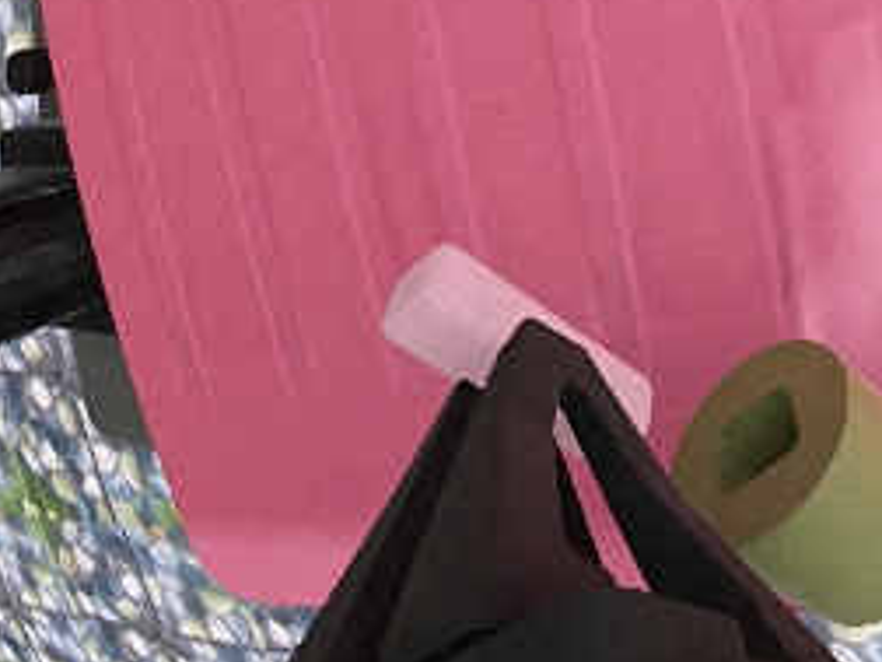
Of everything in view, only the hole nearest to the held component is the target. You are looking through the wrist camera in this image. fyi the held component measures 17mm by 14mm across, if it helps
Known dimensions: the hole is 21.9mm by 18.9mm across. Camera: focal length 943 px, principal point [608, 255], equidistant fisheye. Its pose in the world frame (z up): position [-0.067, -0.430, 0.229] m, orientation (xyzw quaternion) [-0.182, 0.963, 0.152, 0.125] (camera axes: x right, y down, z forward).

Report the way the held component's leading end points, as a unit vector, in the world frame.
[-0.80, 0.40, -0.46]
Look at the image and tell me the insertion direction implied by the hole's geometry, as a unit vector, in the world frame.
[-0.80, 0.40, -0.44]
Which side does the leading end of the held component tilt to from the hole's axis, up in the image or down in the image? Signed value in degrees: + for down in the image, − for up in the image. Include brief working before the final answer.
Leading end at [625, 426]
50 mm back along its center line: [408, 283]
If it were straight, that would be at [409, 280]
The difference has a component of 3.1 px down in the image
At about 5.95 px/mm, that's 3.1 / 5.95 = 0.5 mm
Its tail end leans asin(0.5 / 50) = 1° that way, so its leading end points up in the image
So: -1
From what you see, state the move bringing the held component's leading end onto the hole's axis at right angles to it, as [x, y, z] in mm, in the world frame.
[-2.0, -10.1, -5.6]
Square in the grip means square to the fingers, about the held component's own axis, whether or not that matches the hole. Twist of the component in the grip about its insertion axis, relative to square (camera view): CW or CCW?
CW
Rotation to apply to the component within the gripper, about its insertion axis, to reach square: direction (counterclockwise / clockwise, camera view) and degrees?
counterclockwise, 9°
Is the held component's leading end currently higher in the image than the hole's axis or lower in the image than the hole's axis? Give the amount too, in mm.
Lower, 11.7 mm
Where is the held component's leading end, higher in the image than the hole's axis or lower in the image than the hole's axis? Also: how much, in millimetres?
Lower, 11.7 mm
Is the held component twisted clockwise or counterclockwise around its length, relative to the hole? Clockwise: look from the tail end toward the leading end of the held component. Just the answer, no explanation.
Clockwise
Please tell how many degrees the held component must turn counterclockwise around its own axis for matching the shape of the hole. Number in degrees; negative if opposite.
12
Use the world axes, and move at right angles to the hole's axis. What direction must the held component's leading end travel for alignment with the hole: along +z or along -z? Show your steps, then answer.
Move down in the image ≈ -11.7 mm, along [0.18, 0.87, 0.47]
Move farther from the camera ≈ 0.2 mm, along [0.57, 0.30, -0.76]
z: -11.7 × 0.47 + 0.2 × -0.76 = -5.7 mm
So: -z
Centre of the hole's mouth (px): [753, 440]
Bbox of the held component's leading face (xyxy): [592, 382, 657, 469]
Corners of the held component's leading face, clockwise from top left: [600, 415], [657, 382], [652, 438], [592, 469]
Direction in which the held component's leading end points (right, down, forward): [0.73, 0.55, 0.41]
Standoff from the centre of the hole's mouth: 26.9 mm
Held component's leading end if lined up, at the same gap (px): [660, 375]
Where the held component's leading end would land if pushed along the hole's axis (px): [721, 488]
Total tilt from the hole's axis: 1 deg
